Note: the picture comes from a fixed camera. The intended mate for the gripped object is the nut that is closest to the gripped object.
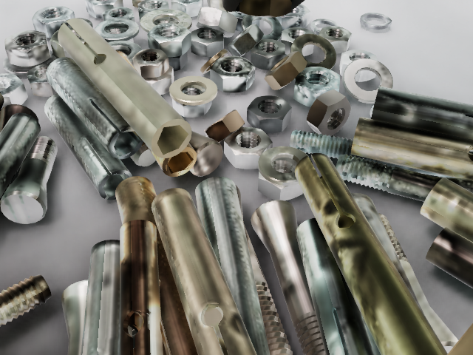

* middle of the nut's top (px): (269, 106)
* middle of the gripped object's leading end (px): (261, 11)
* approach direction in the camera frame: [-0.01, 0.72, 0.69]
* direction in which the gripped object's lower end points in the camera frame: [-0.06, 0.87, 0.49]

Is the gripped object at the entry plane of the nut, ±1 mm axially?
no
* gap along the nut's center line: 30 mm
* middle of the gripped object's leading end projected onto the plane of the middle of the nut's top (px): (257, 97)

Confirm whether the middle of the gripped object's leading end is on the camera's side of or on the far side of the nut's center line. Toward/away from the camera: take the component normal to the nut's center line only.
far side

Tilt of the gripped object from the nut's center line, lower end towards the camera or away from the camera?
towards

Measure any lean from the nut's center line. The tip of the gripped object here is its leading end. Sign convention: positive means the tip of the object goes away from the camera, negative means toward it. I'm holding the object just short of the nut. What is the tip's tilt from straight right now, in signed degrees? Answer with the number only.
-15
